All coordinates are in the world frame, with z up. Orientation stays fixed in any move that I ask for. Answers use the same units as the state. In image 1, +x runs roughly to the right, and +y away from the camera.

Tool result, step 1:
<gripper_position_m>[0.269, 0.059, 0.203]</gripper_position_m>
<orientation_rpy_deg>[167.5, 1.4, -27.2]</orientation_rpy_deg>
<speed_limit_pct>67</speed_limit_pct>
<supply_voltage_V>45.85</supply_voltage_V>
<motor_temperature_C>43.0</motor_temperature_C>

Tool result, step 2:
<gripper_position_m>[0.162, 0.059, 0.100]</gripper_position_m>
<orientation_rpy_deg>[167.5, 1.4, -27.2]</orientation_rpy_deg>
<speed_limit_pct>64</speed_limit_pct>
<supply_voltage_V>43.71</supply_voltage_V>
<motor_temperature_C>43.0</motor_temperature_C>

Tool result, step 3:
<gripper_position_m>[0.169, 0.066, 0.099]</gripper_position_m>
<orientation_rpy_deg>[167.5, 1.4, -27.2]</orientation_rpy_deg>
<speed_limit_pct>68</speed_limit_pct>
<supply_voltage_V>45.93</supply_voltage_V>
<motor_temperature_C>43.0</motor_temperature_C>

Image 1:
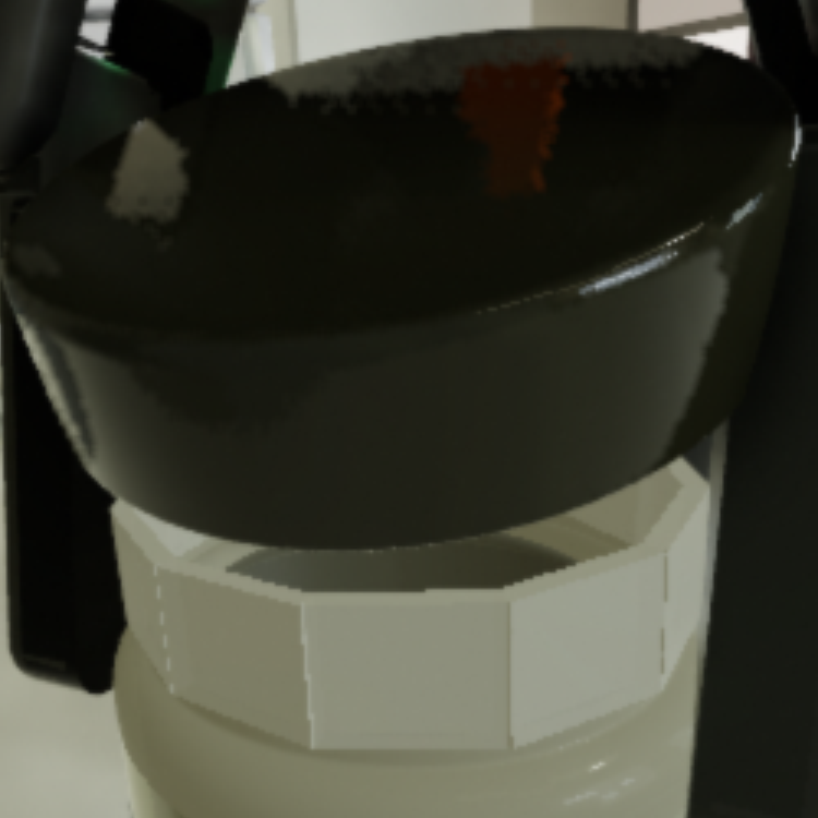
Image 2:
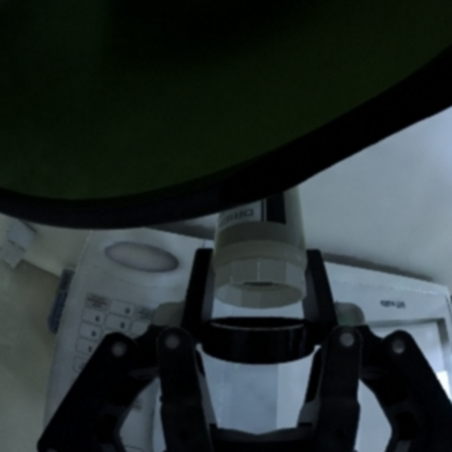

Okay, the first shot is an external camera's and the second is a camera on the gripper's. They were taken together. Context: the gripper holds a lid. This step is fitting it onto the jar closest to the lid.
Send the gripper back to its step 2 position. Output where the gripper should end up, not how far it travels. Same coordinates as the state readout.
[0.162, 0.059, 0.100]
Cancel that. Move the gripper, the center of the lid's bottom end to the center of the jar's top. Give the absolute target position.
[0.169, 0.065, 0.088]
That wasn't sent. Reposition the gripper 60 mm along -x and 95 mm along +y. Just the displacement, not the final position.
[-0.060, 0.095, 0.000]
